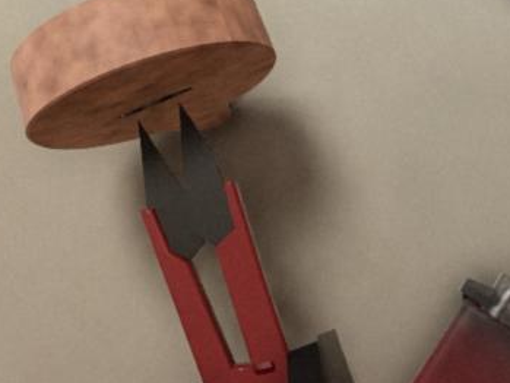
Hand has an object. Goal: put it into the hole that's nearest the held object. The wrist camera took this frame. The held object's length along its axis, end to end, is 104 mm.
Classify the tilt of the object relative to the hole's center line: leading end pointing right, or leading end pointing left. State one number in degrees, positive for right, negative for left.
-1
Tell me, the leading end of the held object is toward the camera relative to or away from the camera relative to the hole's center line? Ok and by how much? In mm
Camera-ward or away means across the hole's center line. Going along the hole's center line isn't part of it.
2.6 mm toward
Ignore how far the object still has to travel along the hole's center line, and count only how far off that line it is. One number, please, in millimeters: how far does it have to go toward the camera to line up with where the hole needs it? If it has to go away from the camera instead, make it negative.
-2.6 mm
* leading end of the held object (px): [158, 110]
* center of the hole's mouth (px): [155, 103]
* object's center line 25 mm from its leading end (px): [190, 204]
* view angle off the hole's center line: 74 deg
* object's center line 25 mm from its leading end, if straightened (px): [188, 205]
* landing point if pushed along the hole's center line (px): [155, 100]
